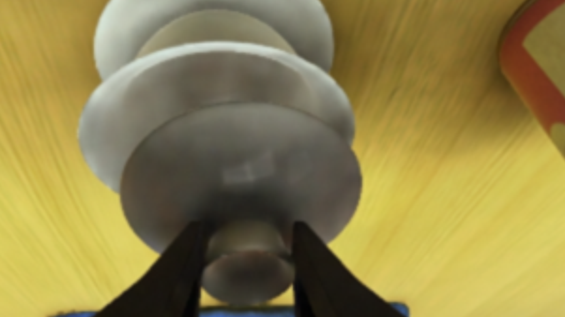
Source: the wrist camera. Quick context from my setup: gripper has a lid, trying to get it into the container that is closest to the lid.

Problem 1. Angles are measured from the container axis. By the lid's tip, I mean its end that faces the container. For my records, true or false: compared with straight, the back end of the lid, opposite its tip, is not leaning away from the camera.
True

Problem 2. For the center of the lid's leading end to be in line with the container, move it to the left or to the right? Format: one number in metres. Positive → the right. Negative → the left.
-0.006

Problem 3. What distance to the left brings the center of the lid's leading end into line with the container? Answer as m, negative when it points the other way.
0.006

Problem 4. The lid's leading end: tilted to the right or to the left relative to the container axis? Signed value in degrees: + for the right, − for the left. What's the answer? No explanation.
1

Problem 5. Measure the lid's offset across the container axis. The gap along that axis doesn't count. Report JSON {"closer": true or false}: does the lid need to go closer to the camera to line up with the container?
{"closer": true}

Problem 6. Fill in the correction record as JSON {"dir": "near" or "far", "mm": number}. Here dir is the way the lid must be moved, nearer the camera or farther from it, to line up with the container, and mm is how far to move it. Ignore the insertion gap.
{"dir": "near", "mm": 6}
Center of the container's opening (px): (219, 150)
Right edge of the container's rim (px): (344, 142)
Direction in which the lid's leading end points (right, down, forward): [-0.06, -0.59, 0.80]
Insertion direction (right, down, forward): [-0.08, -0.74, 0.67]
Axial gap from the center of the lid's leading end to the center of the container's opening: 0.015 m
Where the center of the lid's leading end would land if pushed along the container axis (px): (239, 160)
